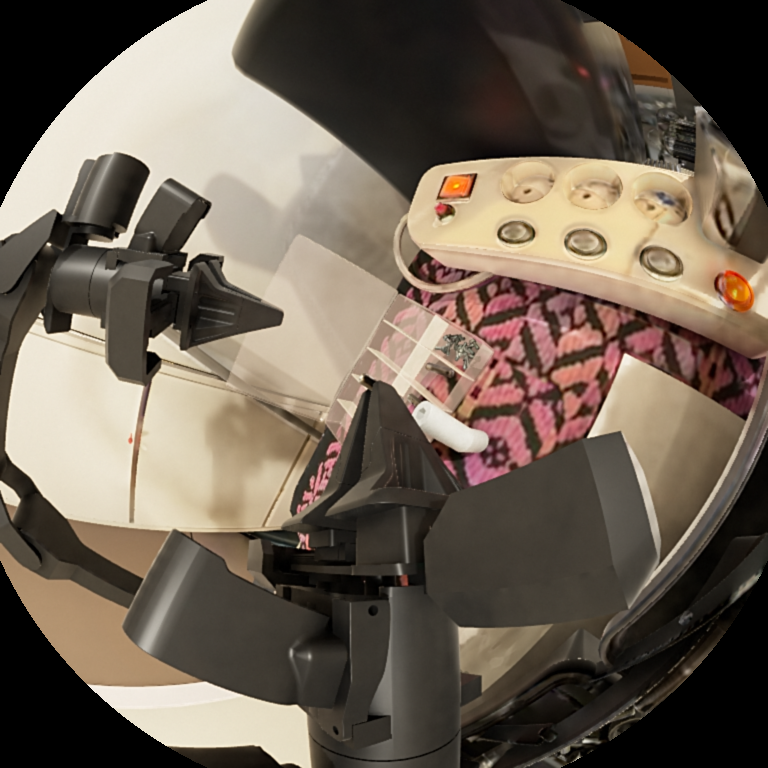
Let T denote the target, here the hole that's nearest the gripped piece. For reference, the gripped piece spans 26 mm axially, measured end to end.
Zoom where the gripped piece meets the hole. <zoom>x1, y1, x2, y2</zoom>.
<zoom>340, 360, 440, 460</zoom>
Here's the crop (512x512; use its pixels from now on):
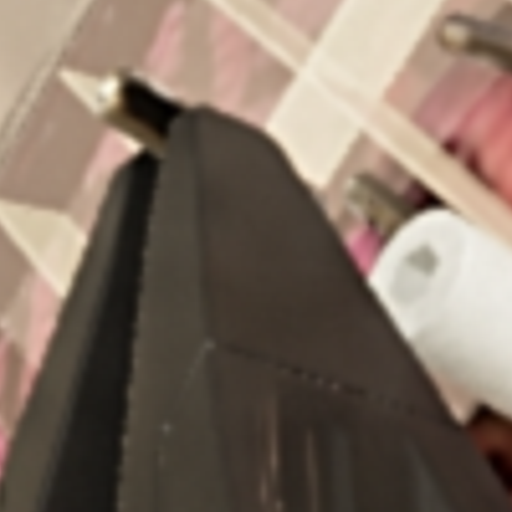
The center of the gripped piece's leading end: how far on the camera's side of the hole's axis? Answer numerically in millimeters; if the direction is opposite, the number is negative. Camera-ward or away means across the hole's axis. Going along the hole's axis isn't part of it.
-3
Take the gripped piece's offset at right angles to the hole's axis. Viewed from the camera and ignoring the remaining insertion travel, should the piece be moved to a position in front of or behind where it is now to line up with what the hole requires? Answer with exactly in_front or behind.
in_front
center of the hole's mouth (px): [412, 276]
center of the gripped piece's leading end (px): [312, 216]
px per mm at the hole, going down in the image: 9.5
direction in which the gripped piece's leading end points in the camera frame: [0.78, 0.50, 0.38]
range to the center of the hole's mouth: 15.7 cm
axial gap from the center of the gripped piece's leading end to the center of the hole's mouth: 12 mm
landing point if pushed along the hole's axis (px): [397, 268]
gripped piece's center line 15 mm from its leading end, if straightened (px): [197, 147]
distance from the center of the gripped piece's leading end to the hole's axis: 3 mm
